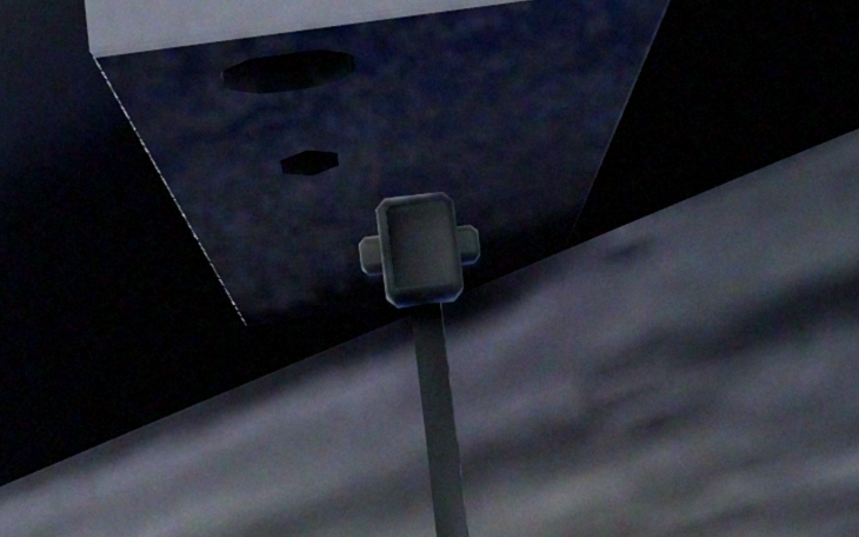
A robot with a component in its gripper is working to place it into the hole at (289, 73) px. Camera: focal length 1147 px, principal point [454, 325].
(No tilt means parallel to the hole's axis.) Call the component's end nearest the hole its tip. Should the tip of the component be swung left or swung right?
It should be swung left.

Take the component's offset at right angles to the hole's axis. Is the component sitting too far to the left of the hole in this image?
No

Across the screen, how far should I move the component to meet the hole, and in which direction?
10 mm to the left

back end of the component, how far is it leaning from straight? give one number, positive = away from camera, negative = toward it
+8°

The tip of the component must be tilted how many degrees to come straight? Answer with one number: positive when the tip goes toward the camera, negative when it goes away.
-8°

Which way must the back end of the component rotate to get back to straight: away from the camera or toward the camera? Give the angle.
Toward the camera, 8°
